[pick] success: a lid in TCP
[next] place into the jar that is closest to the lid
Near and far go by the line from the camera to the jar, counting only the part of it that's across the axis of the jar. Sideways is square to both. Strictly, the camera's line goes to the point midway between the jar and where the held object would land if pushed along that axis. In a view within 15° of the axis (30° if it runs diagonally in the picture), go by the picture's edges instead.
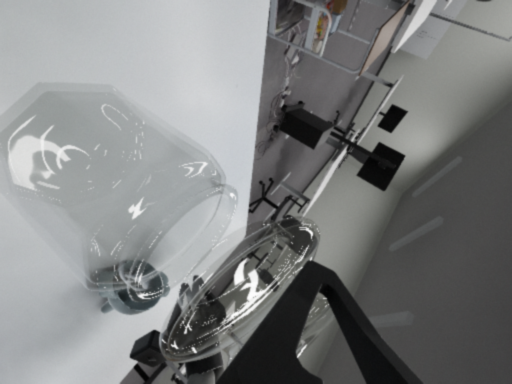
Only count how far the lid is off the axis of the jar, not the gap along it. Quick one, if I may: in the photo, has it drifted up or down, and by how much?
Up, 5.4 mm
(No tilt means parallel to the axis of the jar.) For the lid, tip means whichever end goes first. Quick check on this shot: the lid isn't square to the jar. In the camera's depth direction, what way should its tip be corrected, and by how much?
Toward the camera, 12.9°
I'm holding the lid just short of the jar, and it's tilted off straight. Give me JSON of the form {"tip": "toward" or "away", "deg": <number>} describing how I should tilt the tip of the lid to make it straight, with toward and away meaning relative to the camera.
{"tip": "toward", "deg": 12.9}
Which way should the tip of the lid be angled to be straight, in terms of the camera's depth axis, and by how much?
Toward the camera, 12.9°
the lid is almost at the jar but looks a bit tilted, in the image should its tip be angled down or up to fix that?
its tip should be angled down.
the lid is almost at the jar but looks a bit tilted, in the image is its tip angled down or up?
its tip is angled up.
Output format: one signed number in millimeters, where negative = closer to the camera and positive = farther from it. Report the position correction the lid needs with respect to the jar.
24.4
